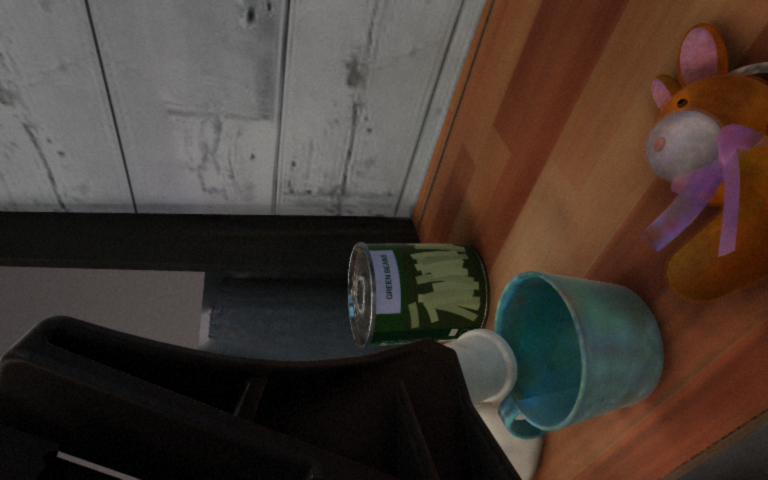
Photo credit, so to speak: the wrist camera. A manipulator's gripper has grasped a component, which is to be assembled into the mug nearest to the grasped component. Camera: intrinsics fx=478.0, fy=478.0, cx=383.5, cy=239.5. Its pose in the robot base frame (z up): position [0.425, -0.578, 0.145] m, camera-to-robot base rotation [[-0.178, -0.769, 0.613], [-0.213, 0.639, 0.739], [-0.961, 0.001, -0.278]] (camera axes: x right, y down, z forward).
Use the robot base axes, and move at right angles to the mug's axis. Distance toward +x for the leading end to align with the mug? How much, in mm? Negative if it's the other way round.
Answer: -6
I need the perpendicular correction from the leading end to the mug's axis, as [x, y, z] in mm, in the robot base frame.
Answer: [-5.7, -23.4, 0.0]
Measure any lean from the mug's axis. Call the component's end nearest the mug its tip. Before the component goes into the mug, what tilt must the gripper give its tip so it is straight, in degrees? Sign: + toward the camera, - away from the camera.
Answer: +30.3°
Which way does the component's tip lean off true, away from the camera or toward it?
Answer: Away
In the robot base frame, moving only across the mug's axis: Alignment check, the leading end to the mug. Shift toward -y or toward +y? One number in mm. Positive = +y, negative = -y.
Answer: -23
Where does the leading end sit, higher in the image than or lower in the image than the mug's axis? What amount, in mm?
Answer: 4 mm lower
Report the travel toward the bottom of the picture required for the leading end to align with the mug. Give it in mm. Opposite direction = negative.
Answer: -4
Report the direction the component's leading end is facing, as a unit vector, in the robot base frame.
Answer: [0.34, 0.39, -0.85]
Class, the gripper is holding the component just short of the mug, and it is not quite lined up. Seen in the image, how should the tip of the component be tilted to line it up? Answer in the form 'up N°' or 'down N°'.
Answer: down 8.7°
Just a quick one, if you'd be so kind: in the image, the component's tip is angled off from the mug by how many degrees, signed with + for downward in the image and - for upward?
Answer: -8.7°
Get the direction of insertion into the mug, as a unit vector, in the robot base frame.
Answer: [0.00, 0.00, -1.00]
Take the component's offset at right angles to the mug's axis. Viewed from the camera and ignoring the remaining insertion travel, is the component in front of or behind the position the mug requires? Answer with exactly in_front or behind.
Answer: behind
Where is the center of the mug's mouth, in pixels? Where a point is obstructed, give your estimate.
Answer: (531, 348)
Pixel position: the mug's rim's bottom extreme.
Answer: (543, 425)
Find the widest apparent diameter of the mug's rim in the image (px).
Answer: 151
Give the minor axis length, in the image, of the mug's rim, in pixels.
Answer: 82
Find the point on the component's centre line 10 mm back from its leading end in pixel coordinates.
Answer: (472, 368)
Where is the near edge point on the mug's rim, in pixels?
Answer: (578, 343)
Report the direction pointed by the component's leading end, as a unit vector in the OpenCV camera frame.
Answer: [0.68, -0.01, 0.74]
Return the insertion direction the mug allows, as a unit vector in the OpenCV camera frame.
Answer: [0.96, 0.00, 0.28]
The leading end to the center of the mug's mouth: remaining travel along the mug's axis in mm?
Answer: 8 mm
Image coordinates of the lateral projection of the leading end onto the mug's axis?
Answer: (513, 349)
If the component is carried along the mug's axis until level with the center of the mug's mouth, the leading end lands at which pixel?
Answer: (502, 362)
